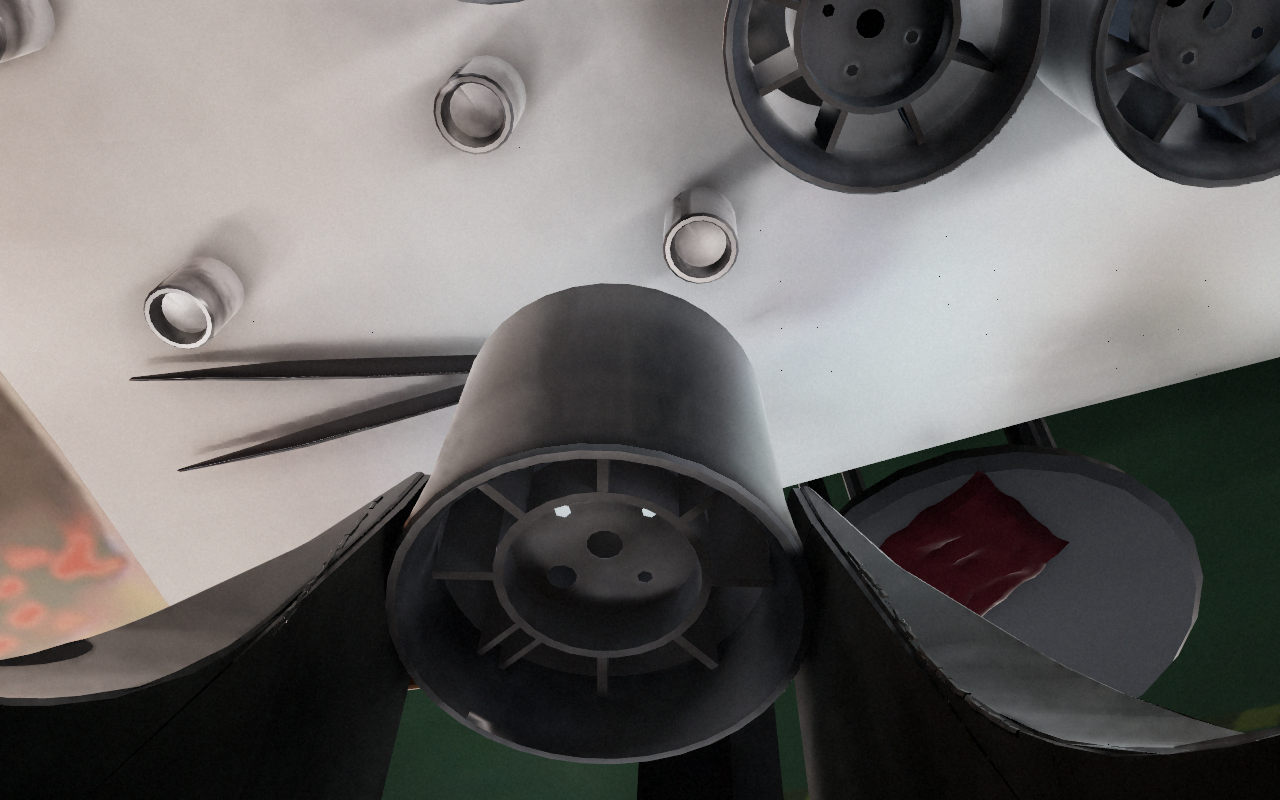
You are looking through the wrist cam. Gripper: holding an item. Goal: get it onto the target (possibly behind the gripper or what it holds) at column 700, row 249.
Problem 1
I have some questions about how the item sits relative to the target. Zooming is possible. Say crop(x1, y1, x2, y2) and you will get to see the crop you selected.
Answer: crop(230, 120, 810, 700)
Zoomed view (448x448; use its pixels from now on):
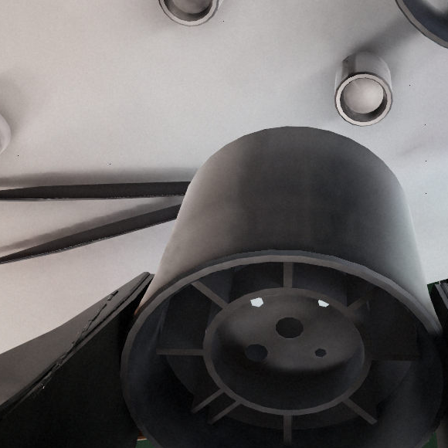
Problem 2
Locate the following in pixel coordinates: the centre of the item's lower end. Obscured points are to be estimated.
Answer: (296, 230)
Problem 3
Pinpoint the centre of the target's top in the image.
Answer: (363, 100)
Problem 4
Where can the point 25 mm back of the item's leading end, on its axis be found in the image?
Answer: (291, 298)
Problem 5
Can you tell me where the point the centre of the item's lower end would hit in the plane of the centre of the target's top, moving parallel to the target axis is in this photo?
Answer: (311, 112)
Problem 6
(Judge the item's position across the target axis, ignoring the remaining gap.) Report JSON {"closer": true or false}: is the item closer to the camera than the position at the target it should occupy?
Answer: {"closer": false}
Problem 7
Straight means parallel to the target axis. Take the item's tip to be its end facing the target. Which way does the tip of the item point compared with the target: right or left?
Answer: Left
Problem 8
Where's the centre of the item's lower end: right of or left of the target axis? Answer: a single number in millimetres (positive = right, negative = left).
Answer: -16
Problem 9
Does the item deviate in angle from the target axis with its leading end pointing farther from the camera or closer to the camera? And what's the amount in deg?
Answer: 0.7 degrees closer
